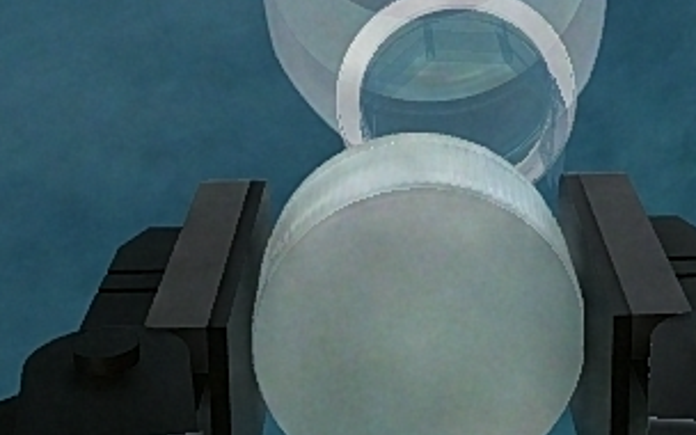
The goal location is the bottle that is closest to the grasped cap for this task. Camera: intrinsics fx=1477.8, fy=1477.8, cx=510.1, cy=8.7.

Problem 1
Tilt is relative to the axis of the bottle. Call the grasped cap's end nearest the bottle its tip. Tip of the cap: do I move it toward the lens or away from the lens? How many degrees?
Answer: Toward the lens, 2.2°

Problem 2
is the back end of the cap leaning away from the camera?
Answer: no

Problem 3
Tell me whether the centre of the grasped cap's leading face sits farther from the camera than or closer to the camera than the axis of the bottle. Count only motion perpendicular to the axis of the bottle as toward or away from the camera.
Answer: Farther

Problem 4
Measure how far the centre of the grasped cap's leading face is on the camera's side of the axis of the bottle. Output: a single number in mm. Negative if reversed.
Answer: -3.9

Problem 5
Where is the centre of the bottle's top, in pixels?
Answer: (464, 148)

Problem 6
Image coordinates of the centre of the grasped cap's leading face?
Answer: (415, 273)

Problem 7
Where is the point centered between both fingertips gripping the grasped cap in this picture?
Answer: (416, 287)

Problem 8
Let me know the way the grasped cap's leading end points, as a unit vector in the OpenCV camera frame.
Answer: [-0.09, -0.23, 0.97]

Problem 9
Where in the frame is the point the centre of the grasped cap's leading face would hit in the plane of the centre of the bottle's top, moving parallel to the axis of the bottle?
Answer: (410, 185)
